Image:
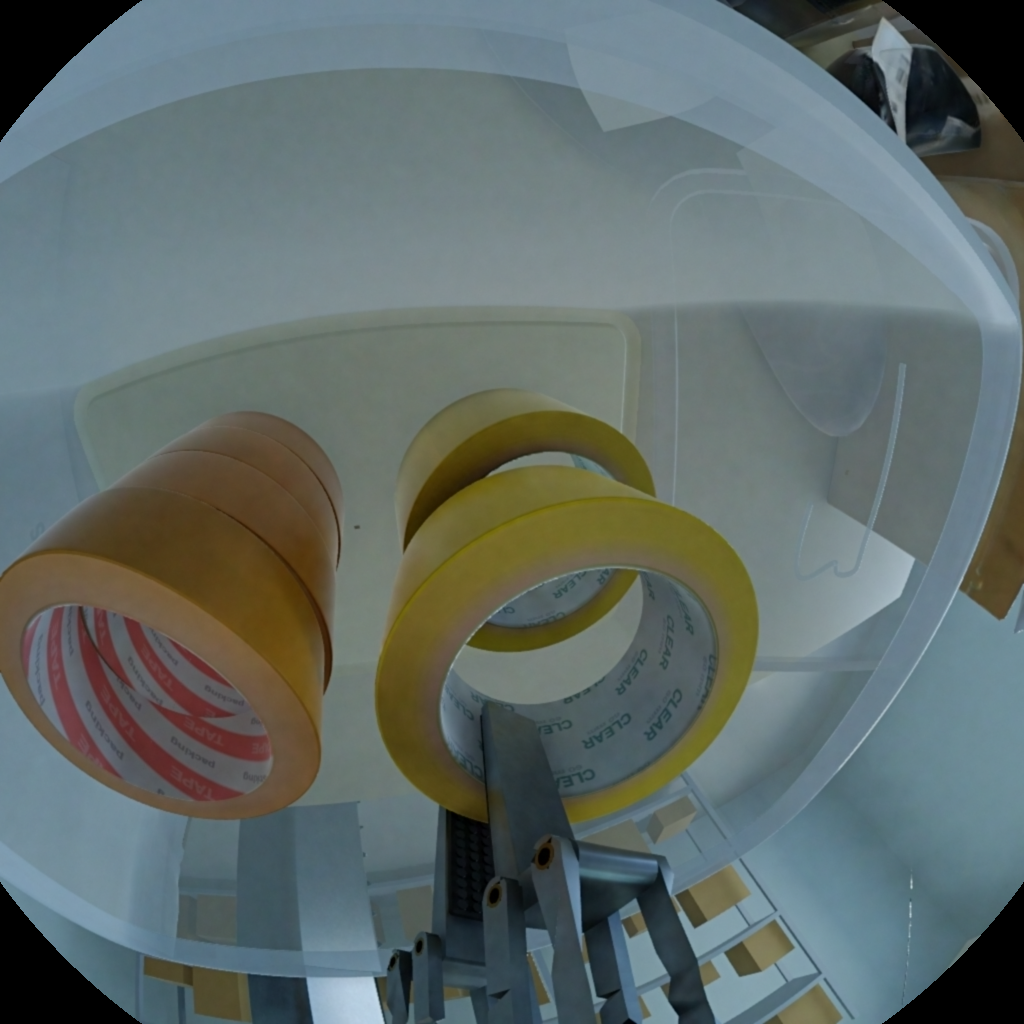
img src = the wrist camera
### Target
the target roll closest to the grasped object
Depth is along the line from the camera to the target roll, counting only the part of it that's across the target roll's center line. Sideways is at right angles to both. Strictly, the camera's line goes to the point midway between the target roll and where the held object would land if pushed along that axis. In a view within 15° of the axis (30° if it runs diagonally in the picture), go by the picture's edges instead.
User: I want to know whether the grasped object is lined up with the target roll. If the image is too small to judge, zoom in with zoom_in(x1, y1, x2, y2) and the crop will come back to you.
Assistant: zoom_in(140, 250, 690, 800)
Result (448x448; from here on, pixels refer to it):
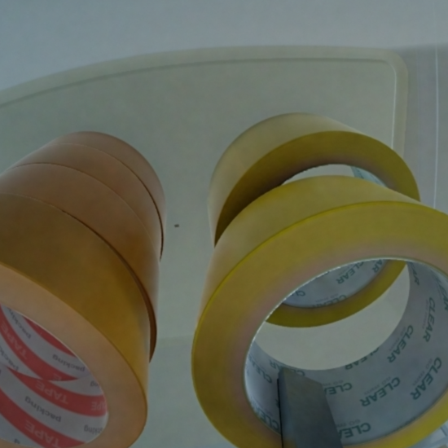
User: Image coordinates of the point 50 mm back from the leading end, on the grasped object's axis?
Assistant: (357, 353)
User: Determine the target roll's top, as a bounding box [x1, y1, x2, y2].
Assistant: [214, 130, 421, 328]
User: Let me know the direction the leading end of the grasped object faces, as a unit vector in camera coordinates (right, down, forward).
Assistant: [-0.17, -0.23, 0.96]
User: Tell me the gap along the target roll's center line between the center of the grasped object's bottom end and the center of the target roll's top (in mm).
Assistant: 20.4 mm
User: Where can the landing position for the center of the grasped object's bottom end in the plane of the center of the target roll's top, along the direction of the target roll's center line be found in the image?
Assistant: (313, 273)
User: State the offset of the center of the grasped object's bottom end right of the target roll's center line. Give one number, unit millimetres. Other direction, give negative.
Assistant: -15.1
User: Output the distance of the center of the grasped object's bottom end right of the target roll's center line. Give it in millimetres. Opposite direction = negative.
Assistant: -15.1
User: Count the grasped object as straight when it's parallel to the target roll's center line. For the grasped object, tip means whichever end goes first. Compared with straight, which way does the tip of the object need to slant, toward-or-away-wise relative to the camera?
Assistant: Toward the camera
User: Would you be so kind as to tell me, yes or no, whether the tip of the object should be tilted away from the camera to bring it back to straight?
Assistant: No
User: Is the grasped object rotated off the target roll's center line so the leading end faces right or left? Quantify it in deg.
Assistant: Right, 1°
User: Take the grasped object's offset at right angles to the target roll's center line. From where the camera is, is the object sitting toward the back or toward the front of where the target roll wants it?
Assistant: back
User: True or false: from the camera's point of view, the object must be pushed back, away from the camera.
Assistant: False
